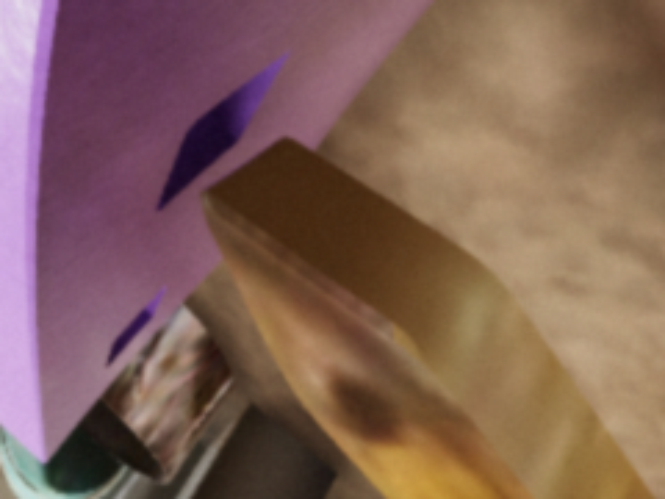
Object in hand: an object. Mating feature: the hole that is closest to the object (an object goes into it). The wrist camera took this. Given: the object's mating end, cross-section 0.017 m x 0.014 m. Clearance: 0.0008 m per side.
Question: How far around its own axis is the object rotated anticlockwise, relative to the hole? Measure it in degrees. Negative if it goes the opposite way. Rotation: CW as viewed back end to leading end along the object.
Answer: 0
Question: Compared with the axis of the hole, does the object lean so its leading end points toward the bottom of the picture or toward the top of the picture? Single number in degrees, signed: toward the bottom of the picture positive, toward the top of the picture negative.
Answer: -9
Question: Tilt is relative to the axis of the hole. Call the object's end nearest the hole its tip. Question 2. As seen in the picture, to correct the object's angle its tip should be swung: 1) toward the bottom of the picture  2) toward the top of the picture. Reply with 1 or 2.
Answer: 1
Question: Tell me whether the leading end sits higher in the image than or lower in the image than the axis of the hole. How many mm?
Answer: Lower, 0.6 mm
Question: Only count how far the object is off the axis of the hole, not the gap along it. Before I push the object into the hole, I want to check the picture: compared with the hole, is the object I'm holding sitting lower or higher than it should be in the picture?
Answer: lower
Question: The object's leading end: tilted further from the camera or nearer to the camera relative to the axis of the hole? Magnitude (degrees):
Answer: 0°
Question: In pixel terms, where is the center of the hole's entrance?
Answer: (217, 134)
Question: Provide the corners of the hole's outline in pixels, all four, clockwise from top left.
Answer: (188, 126), (291, 49), (238, 140), (153, 216)
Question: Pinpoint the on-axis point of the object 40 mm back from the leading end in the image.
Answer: (453, 427)
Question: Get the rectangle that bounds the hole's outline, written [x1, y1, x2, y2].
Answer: [153, 49, 291, 216]
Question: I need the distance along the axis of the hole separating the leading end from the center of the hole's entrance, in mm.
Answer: 3.5 mm
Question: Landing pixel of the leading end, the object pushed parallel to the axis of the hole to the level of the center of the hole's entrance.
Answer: (218, 144)
